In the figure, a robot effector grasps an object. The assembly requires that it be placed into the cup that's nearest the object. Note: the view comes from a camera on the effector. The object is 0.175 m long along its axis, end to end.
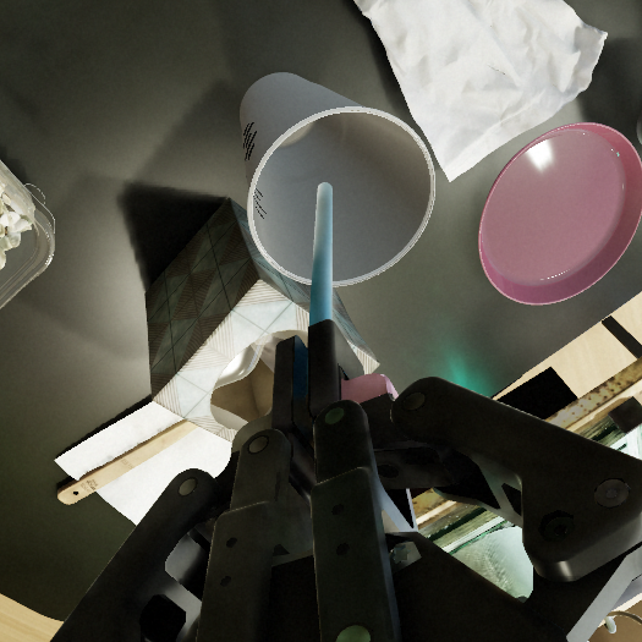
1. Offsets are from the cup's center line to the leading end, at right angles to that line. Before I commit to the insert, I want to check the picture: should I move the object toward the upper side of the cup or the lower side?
Move it toward the lower side in the picture.

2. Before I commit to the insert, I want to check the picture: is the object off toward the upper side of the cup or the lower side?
It's off toward the upper side in the picture.

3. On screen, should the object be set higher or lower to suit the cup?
lower

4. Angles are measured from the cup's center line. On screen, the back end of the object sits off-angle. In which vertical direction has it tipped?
Up

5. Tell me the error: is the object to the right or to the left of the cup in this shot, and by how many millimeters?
To the left, 11 millimeters

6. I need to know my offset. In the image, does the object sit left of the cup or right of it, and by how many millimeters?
Left of it, 11 mm

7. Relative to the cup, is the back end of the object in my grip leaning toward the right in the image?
No

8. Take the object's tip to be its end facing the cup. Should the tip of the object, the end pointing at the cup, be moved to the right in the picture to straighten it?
No

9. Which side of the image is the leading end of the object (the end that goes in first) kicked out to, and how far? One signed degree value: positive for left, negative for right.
-16°
